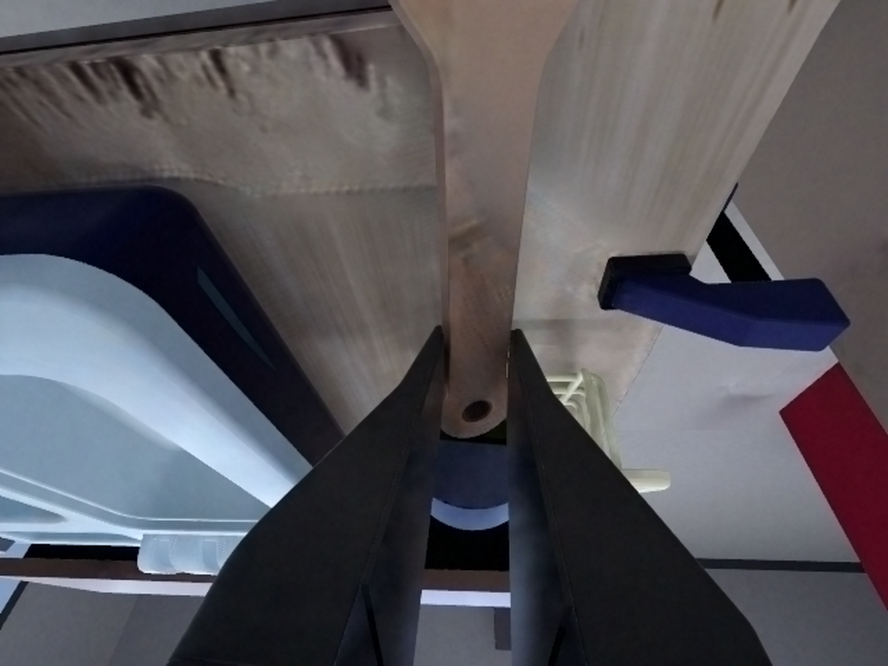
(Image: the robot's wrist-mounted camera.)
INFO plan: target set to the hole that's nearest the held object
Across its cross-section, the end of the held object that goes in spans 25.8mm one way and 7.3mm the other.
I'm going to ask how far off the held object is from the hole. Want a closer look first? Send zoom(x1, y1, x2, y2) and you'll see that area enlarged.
zoom(220, 150, 610, 540)
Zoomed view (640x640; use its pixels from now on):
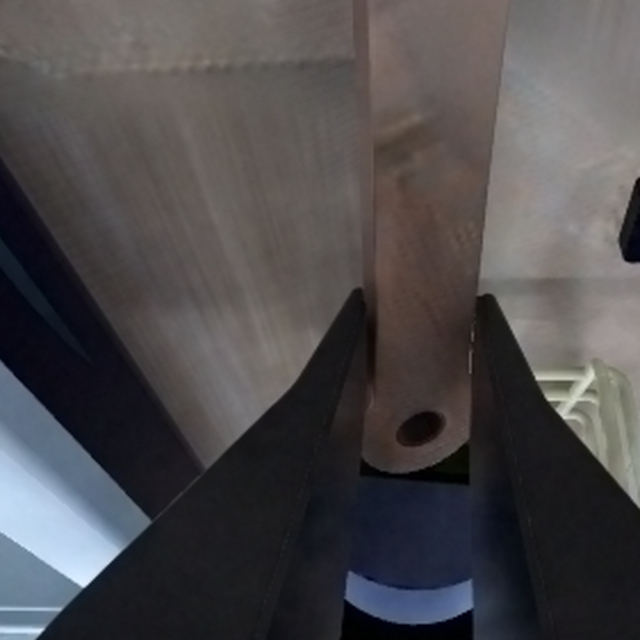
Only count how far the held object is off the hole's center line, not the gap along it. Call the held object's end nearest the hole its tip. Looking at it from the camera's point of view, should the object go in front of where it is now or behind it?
behind
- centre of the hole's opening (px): x=413, y=459
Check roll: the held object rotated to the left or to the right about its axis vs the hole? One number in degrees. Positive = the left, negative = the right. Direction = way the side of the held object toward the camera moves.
-24
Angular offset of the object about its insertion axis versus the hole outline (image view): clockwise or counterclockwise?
counterclockwise
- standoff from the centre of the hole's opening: 7 mm
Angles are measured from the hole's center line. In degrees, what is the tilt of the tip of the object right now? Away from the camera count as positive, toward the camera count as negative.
-12°
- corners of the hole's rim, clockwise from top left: x=353, y=435, x=477, y=445, x=477, y=485, x=348, y=474
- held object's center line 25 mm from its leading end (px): x=416, y=371
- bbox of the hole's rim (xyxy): [348, 435, 477, 485]
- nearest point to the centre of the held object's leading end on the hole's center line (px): x=414, y=444
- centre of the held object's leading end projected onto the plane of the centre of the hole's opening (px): x=412, y=471
